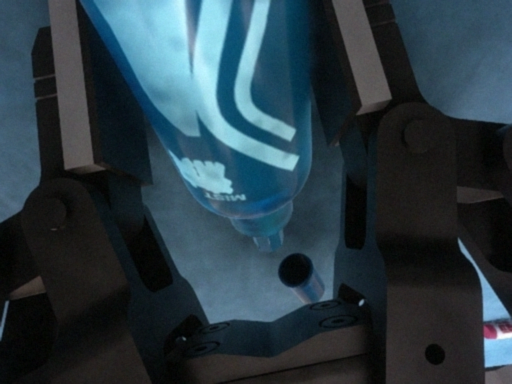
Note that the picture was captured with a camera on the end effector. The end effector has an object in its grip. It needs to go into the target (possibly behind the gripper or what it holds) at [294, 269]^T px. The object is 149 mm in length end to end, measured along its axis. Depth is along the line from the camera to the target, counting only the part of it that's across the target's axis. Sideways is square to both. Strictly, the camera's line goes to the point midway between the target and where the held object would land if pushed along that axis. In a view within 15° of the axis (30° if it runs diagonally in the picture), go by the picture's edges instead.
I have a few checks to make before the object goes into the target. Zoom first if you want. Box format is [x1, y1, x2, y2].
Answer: [180, 170, 340, 330]
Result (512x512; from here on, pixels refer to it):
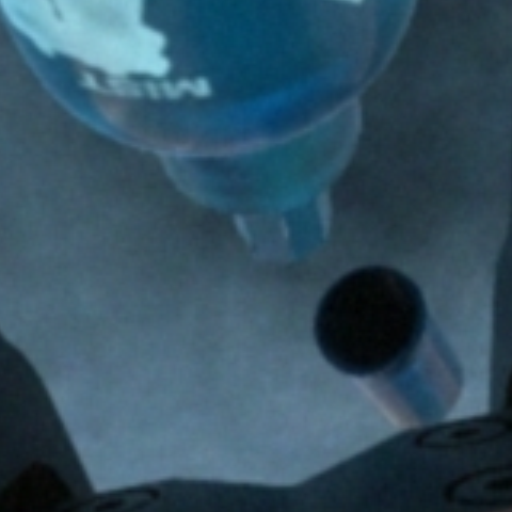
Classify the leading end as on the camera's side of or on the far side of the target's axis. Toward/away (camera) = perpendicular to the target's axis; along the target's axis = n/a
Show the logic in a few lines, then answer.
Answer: Leading end at (285, 220), target at (367, 316)
Gap along the axis ≈ 20.4 mm
Pushed straight in, it lands at (334, 284)
Its miss has a component of 45.8 px away from the camera
Scale that way ≈ 5.66 px/mm
Offset = 45.8 / 5.66 = 8.1 mm
Answer: Far side
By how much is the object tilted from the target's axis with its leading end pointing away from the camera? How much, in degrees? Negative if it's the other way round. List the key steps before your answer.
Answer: Leading end at (285, 220)
30 mm back along its center line: (251, 100)
If it were straight, that would be at (192, 99)
The difference has a component of 30.4 px towards the camera
At about 5.81 px/mm, that's 30.4 / 5.81 = 5.2 mm
Its back end leans asin(5.2 / 30) = 10° that way, so its leading end points away from the camera
Answer: 10
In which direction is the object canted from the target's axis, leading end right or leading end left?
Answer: Left
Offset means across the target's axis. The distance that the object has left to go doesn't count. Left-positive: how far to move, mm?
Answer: -1.1 mm
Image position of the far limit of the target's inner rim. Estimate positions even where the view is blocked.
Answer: (341, 282)
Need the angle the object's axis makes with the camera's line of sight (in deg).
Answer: 29
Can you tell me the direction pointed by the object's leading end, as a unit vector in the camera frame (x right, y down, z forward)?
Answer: [0.17, 0.60, 0.78]
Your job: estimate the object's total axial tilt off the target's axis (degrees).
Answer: 15
